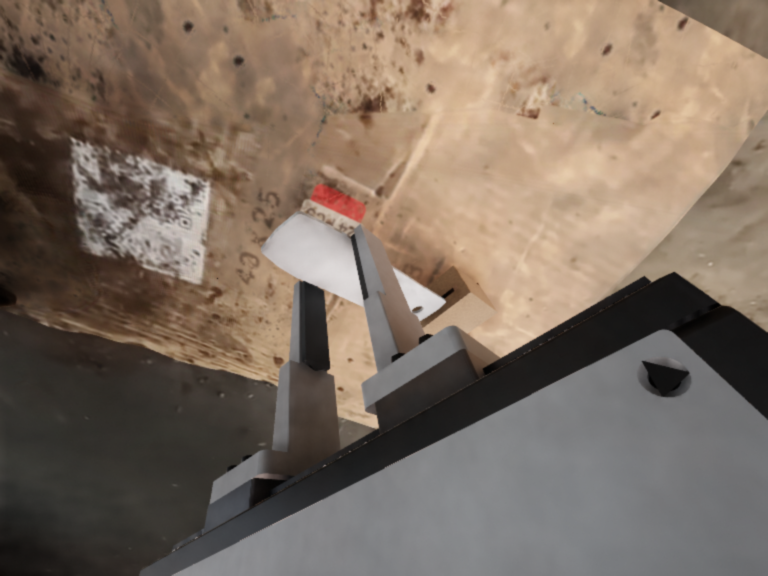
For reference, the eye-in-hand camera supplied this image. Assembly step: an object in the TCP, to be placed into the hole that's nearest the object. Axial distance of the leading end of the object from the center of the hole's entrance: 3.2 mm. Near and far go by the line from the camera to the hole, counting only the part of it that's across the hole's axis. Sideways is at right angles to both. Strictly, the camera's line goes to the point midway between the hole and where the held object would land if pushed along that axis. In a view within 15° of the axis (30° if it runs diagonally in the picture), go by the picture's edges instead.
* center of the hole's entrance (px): (434, 304)
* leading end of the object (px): (427, 315)
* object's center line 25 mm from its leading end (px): (408, 304)
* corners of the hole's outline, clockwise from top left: (415, 317), (452, 287), (454, 290), (416, 320)
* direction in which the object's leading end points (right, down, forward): [0.58, 0.33, 0.75]
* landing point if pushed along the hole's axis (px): (430, 316)
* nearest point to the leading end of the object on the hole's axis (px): (431, 302)
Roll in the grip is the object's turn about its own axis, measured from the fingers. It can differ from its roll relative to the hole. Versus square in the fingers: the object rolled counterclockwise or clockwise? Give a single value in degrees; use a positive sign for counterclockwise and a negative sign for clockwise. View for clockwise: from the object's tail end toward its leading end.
-1.8
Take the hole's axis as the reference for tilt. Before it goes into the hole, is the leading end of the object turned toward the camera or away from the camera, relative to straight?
away
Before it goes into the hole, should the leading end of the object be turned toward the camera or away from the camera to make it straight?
toward
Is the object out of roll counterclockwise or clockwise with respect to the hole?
clockwise
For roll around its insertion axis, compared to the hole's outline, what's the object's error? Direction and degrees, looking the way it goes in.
Clockwise 3.5°
